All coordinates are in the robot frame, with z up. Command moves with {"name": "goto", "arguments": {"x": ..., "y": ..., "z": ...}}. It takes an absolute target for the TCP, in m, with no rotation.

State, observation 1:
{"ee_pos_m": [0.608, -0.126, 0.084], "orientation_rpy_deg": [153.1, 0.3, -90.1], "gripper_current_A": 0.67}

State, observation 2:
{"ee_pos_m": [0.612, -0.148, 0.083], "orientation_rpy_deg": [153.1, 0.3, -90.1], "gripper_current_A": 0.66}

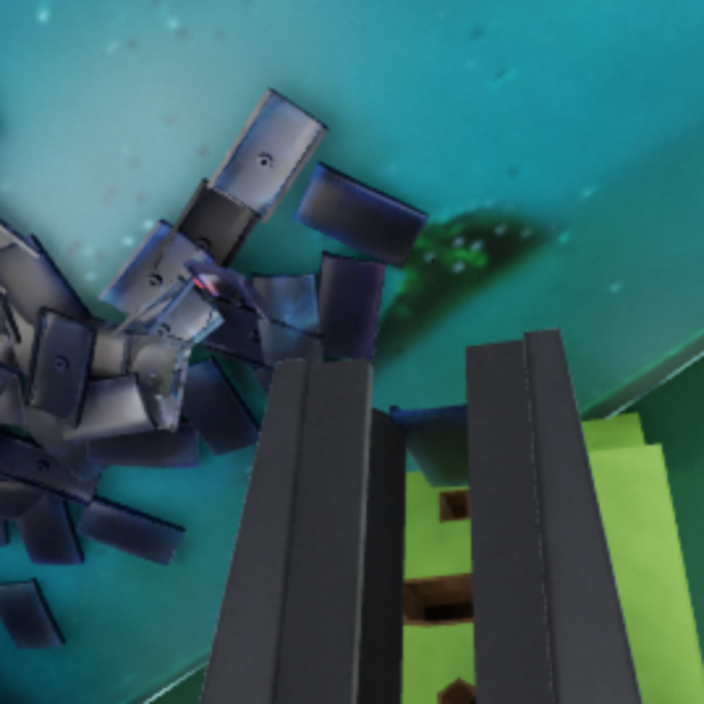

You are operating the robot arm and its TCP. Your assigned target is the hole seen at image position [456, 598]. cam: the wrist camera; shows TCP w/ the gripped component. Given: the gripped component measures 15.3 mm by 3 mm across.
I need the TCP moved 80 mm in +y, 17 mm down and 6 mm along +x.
{"name": "goto", "arguments": {"x": 0.618, "y": -0.068, "z": 0.066}}
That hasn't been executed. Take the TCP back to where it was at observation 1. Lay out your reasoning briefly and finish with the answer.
Now at [0.612, -0.148, 0.083]
Move by [-0.004, 0.022, 0.001]
x: 0.612 - 0.004 = 0.608
y: -0.148 + 0.022 = -0.126
z: 0.083 + 0.001 = 0.084
Answer: {"name": "goto", "arguments": {"x": 0.608, "y": -0.126, "z": 0.084}}
